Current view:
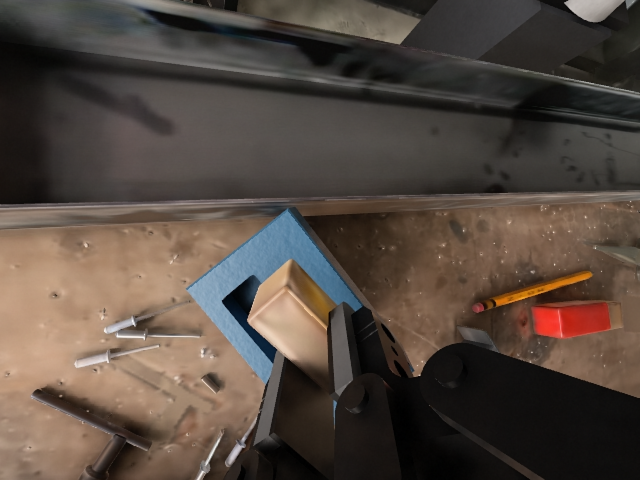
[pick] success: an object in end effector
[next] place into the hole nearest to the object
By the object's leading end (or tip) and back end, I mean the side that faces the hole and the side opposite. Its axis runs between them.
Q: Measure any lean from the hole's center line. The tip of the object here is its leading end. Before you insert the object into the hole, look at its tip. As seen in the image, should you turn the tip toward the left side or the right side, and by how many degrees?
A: The right side, 6 degrees

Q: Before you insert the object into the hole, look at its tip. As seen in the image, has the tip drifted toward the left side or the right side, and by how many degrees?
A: The left side, 6 degrees

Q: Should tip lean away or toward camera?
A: away

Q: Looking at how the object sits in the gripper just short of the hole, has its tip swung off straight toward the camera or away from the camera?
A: Its tip has swung 11° toward the camera.

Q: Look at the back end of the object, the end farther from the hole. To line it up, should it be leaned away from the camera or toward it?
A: Toward it

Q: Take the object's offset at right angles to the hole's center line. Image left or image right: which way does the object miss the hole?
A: Image right

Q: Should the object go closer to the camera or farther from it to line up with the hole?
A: Farther

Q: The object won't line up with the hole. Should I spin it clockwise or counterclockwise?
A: Spin it 2° clockwise.
